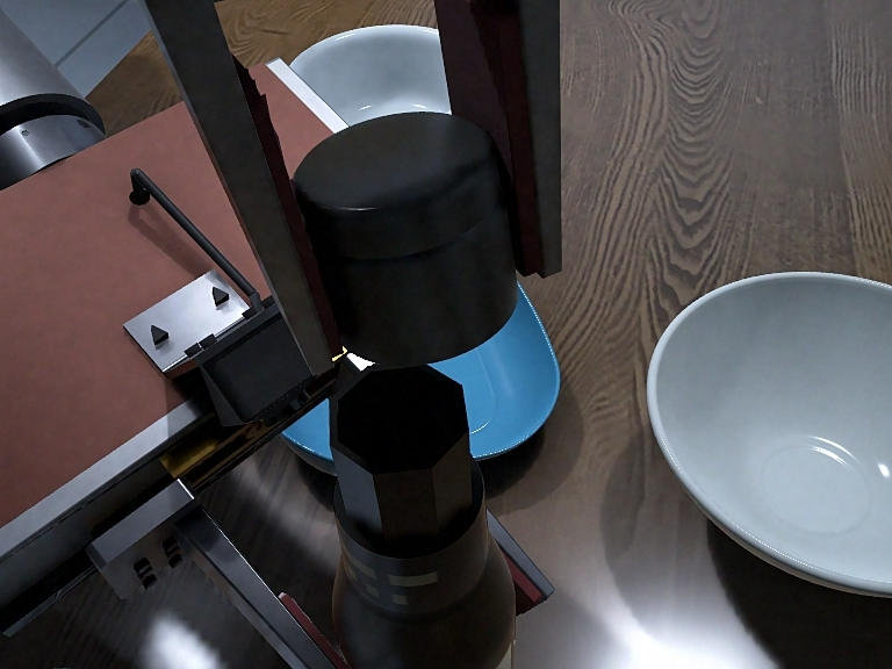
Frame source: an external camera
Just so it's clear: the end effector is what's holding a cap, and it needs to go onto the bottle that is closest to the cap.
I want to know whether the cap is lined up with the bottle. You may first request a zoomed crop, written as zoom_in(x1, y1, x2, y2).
zoom_in(170, 60, 620, 510)
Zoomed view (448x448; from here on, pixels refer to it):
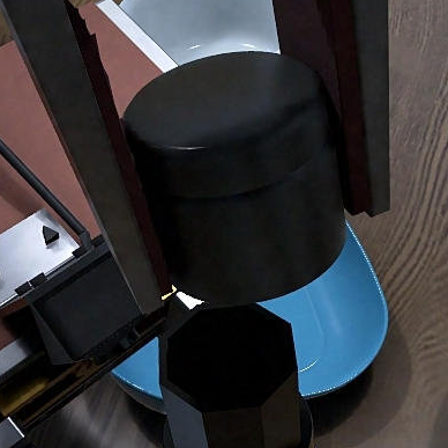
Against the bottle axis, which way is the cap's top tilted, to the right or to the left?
left
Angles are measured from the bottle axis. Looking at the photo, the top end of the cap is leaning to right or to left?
left
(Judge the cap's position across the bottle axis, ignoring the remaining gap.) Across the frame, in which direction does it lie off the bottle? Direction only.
right
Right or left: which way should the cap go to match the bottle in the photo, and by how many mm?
Left, 7 mm
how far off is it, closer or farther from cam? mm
farther, 7 mm
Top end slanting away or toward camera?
away
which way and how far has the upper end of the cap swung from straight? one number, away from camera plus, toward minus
+8°
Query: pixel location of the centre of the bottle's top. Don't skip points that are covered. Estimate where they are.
(226, 352)
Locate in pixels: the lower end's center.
(253, 240)
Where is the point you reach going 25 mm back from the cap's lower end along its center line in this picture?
(221, 106)
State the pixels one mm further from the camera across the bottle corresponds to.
4.5
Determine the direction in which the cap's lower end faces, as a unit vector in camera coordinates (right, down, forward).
[0.17, 0.76, 0.63]
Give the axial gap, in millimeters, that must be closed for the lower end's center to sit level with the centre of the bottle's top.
19 mm
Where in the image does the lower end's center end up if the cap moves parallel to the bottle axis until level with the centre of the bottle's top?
(259, 316)
